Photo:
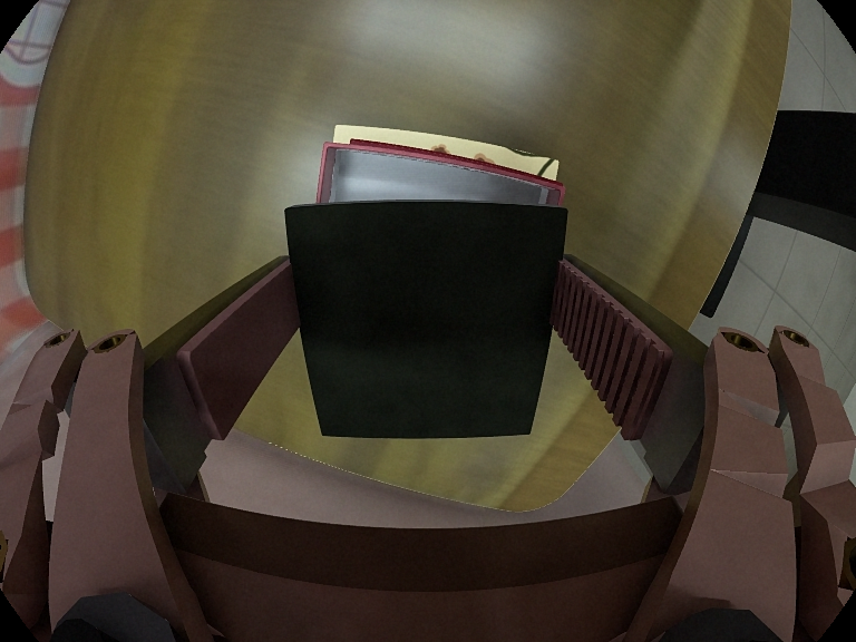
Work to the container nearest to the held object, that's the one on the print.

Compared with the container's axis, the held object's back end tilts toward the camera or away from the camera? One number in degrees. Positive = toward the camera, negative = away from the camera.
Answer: -1.5
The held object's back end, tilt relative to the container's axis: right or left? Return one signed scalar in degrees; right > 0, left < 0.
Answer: 0.2
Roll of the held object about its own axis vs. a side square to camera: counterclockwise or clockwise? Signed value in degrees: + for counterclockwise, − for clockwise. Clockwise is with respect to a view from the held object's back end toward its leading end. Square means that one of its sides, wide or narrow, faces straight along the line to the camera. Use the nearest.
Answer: -1.4
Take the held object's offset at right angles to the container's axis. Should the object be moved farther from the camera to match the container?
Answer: No
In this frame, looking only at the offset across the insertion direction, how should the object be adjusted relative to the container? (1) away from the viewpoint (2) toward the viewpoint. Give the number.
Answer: 2
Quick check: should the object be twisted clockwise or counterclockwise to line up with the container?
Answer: clockwise
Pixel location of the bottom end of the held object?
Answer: (426, 329)
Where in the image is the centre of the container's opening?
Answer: (425, 282)
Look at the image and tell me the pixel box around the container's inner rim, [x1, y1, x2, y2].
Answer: [309, 145, 562, 394]
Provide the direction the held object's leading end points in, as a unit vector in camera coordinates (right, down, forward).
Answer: [-0.02, -0.43, 0.90]
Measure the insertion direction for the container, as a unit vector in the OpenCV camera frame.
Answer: [-0.01, -0.40, 0.91]
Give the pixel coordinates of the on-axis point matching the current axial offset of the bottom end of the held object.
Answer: (425, 297)
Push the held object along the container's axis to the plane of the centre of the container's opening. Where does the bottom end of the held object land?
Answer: (425, 311)
